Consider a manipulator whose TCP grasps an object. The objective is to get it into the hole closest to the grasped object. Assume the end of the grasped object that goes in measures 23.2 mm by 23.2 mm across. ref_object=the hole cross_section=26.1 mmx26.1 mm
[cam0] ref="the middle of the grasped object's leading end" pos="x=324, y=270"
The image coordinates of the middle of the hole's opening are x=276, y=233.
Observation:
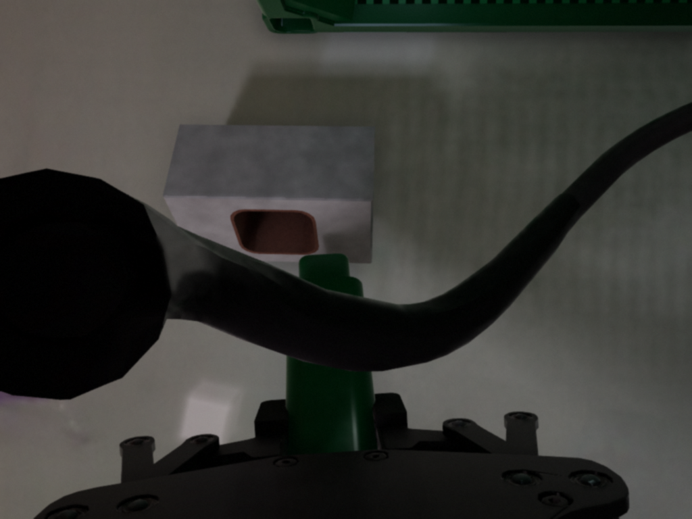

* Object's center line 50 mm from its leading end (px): x=330, y=404
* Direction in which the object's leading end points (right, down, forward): [-0.06, -0.71, 0.70]
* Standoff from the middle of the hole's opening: 13.6 mm
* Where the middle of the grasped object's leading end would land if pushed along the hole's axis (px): x=326, y=235
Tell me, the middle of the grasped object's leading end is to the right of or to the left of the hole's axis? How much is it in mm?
Right, 17.2 mm
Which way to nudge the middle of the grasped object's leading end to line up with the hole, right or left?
Left
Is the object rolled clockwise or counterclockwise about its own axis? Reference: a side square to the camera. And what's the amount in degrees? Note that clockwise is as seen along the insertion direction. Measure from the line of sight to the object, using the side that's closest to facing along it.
Counterclockwise, 1°
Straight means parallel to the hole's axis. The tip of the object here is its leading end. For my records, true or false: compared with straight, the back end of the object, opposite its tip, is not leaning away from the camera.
True
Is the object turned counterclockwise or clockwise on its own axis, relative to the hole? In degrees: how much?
Clockwise, 1°
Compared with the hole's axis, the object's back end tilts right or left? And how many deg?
Right, 4°
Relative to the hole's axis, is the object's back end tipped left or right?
Right
